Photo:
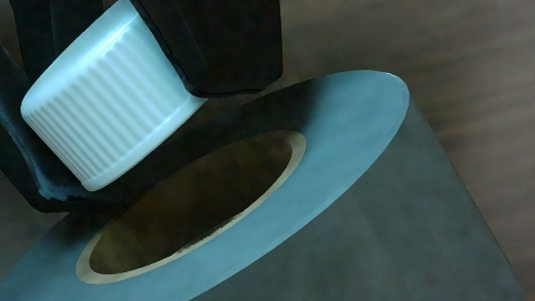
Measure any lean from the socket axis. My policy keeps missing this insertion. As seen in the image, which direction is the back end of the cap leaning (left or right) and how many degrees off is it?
Left, 12 degrees

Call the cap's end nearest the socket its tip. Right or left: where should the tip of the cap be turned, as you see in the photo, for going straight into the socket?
left

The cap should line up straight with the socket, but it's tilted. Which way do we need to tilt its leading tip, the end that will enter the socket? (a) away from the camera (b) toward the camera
a

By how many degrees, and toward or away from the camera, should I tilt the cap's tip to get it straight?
7 degrees, away from the camera.

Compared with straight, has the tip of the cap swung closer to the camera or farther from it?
closer

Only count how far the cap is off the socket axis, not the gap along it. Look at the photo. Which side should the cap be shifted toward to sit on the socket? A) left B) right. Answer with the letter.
A

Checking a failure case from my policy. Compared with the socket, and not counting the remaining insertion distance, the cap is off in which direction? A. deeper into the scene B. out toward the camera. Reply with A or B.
A
